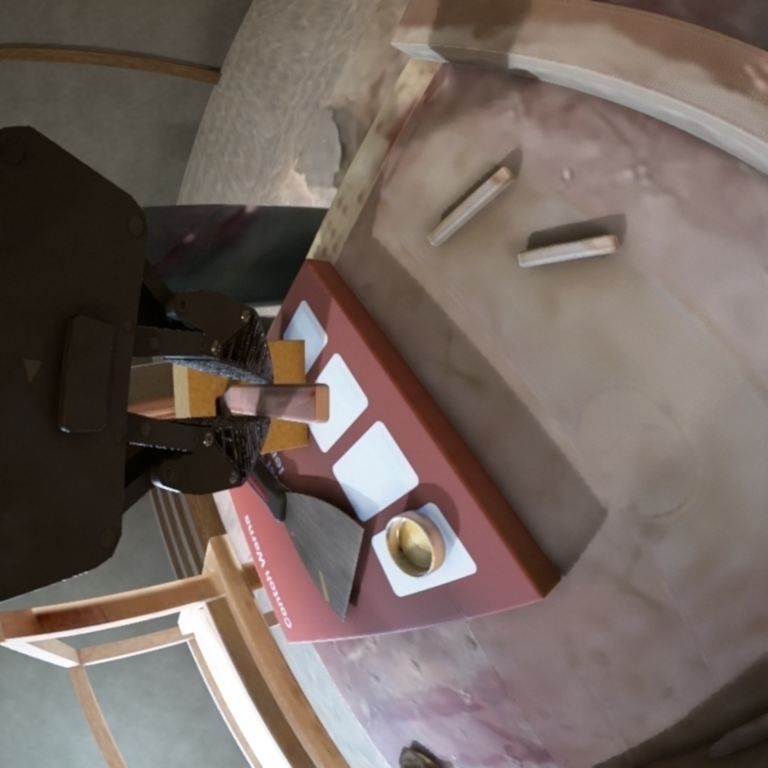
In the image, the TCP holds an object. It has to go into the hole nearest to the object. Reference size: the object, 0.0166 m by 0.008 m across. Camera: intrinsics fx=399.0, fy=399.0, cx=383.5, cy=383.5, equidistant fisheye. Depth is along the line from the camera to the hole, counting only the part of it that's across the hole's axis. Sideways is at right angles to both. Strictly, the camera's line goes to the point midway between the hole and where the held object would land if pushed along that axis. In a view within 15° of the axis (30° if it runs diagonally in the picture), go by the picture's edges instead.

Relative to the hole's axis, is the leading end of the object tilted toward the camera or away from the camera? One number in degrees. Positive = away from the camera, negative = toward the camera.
2
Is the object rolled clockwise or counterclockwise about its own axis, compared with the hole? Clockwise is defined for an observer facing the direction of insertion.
Clockwise
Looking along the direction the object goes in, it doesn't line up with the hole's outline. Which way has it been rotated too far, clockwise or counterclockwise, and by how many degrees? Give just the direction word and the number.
clockwise 5
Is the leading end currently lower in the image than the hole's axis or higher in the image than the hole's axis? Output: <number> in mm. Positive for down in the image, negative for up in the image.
-8
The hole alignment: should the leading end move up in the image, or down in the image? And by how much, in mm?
Down, 8 mm
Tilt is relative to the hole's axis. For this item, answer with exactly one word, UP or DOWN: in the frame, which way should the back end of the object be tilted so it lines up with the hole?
DOWN
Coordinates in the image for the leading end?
[224, 397]
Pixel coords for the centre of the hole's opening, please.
[223, 410]
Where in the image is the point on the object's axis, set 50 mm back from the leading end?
[253, 399]
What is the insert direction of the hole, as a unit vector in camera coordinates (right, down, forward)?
[-0.67, -0.08, 0.74]
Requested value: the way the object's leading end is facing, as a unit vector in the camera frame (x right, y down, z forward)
[-0.67, 0.01, 0.74]
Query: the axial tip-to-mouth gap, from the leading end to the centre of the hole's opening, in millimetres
1 mm
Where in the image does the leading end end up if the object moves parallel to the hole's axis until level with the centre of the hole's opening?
[224, 397]
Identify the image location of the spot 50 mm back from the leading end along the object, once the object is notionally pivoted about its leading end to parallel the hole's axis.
[254, 407]
